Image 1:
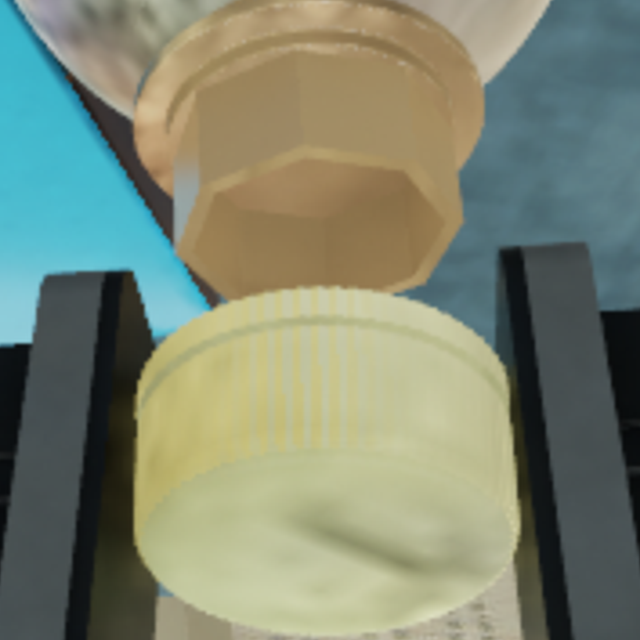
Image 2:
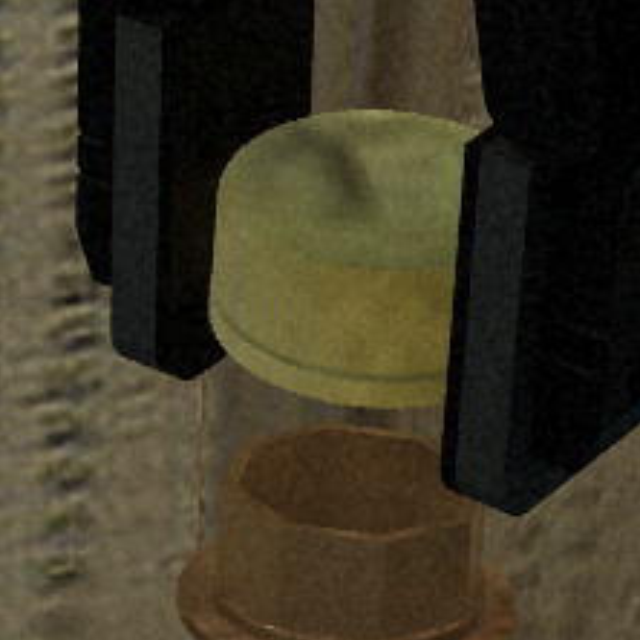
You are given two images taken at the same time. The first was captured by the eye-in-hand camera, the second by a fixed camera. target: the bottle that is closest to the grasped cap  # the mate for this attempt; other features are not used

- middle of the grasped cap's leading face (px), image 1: (323, 404)
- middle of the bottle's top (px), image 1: (318, 237)
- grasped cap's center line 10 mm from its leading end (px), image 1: (323, 509)
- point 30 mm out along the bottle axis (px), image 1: (341, 555)
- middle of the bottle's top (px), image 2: (355, 480)
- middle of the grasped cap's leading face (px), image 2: (376, 320)
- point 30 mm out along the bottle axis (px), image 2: (378, 181)
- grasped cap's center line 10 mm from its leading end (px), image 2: (382, 225)
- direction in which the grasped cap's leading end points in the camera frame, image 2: [-0.02, 0.86, 0.52]
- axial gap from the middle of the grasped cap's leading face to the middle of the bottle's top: 16.3 mm
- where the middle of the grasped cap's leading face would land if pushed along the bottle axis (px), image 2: (363, 480)
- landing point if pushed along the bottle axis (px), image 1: (312, 241)

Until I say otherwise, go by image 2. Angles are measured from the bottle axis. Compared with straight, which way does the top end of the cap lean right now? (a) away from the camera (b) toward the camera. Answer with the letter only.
b

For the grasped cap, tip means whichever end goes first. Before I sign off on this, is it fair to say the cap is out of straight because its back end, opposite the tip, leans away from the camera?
No

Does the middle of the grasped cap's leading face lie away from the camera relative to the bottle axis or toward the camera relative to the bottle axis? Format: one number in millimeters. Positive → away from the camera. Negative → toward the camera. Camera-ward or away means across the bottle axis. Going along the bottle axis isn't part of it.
0.1

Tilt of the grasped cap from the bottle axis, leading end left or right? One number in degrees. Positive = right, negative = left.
0.7

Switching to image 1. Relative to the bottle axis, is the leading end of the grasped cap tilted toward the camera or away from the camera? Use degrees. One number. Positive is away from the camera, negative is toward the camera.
6.0
